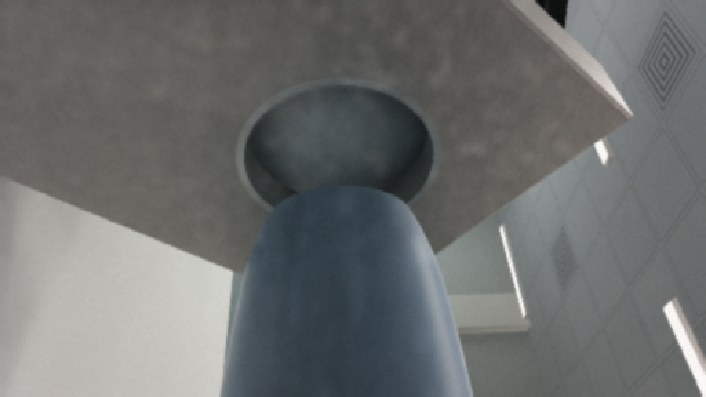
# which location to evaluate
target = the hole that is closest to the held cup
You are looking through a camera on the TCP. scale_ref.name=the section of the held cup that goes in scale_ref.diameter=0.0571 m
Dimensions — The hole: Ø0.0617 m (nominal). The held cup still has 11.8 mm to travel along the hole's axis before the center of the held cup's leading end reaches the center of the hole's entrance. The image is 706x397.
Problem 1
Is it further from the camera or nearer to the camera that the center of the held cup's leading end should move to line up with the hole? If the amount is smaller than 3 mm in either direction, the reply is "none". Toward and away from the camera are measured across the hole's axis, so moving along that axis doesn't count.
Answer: nearer

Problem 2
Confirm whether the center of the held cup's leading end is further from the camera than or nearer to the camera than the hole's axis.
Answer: further

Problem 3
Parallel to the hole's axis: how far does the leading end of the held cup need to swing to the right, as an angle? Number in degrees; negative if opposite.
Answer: -1

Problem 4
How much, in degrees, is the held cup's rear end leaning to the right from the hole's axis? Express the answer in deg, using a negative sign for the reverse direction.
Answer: -1

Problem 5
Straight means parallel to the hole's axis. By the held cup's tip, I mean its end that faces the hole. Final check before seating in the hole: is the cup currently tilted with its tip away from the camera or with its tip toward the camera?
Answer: It is tilted with its tip 15° toward the camera.

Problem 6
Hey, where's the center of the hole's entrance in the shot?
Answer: (339, 164)

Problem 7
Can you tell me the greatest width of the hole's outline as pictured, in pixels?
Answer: 189

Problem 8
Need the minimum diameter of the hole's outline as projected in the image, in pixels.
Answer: 140

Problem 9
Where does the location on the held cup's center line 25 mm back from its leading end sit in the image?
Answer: (342, 291)

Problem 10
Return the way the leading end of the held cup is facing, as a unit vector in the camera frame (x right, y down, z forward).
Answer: [-0.04, -0.88, 0.48]

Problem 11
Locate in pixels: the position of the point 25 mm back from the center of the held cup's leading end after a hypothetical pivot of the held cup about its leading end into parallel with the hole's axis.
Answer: (342, 281)

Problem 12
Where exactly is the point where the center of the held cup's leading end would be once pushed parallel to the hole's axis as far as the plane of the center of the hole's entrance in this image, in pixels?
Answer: (339, 194)
